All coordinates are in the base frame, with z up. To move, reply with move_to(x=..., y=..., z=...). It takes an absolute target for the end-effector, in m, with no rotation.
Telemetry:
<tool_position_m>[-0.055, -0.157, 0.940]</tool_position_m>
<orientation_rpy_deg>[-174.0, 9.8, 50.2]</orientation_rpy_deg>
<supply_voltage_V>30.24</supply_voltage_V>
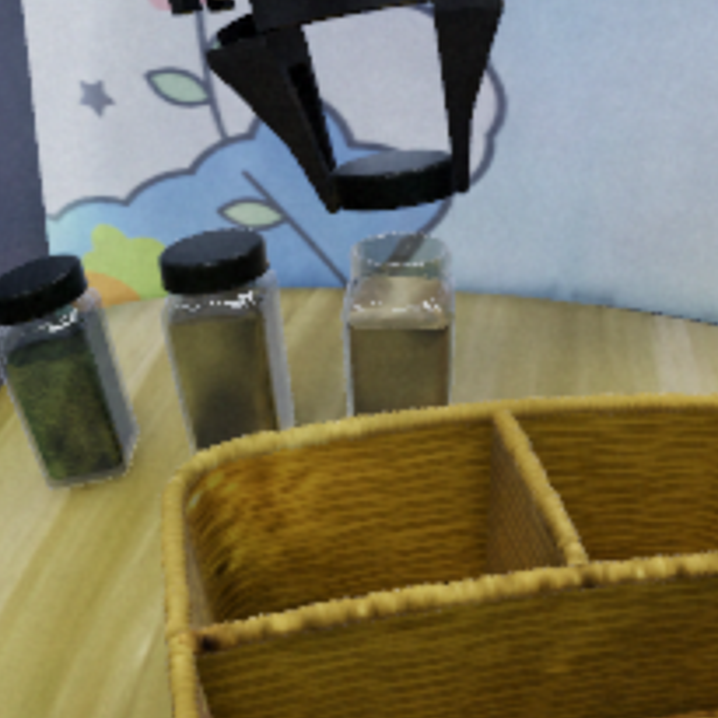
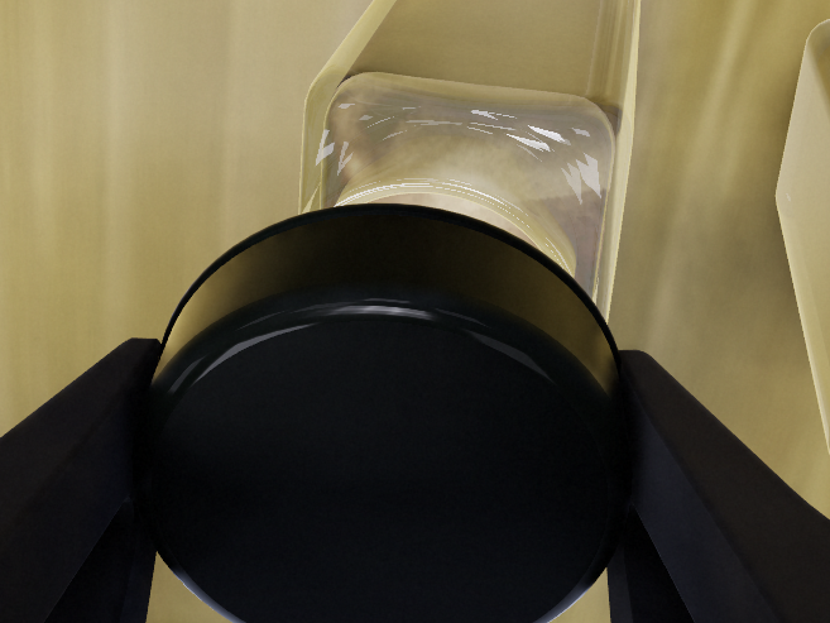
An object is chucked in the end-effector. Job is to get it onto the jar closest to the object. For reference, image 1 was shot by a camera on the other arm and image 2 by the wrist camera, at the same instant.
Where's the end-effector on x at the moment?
-0.055
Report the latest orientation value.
[-174.0, 9.8, 50.2]
